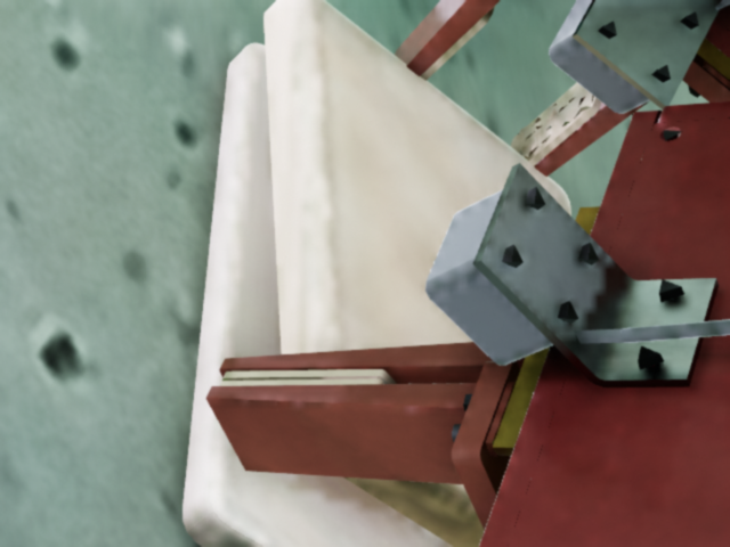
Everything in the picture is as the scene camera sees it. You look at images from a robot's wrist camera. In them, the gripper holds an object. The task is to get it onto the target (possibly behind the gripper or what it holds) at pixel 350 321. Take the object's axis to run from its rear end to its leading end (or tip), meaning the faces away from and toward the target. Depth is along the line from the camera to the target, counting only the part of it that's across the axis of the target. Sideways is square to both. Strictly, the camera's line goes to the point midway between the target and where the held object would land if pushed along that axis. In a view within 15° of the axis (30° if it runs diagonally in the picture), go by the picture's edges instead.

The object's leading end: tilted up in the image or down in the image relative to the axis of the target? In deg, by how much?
1° up

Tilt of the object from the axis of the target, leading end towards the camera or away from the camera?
Away

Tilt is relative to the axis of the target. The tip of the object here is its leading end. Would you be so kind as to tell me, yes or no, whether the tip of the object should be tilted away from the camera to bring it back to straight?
No

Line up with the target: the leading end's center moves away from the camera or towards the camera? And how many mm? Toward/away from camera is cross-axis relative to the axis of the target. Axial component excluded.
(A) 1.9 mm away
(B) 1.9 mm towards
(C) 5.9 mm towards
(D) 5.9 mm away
B

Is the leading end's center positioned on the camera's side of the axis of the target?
No

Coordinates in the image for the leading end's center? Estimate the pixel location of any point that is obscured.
[405, 296]

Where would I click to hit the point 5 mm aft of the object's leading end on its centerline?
[417, 286]

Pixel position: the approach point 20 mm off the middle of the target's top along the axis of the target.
[402, 278]

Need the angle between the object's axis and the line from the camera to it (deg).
48

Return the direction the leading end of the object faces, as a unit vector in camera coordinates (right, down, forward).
[-0.57, 0.47, 0.68]

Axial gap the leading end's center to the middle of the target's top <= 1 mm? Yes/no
No

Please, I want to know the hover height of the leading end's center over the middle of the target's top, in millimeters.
16.1

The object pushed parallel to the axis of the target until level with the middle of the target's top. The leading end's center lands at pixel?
[364, 330]

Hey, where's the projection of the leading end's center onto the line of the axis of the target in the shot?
[391, 286]
